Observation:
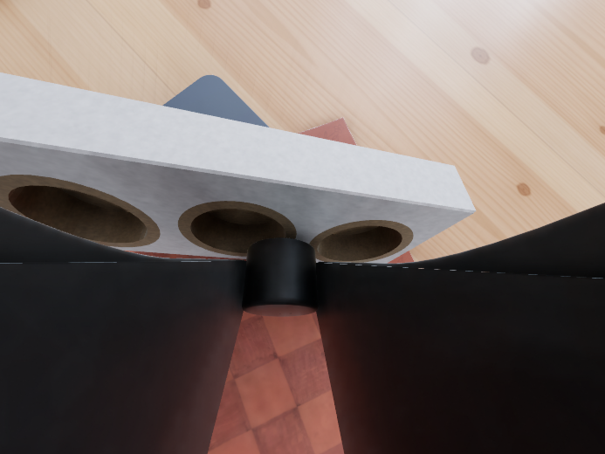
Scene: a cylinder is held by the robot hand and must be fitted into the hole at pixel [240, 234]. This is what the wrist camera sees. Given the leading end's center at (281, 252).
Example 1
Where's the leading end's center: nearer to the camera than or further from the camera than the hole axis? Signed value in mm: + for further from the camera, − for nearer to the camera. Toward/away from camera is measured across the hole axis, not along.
+11.3
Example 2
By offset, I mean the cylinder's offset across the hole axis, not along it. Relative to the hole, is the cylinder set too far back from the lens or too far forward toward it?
Too far back from the lens, 11.3 mm.
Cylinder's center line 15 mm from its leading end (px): (280, 287)
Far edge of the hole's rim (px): (242, 252)
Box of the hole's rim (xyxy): [190, 208, 285, 253]
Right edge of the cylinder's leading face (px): (314, 254)
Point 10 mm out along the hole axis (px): (237, 259)
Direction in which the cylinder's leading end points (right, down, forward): [0.00, -0.88, 0.47]
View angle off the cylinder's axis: 66°
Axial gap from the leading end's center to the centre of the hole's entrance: 1.8 mm
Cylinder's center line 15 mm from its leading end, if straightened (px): (281, 287)
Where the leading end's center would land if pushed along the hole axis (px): (281, 249)
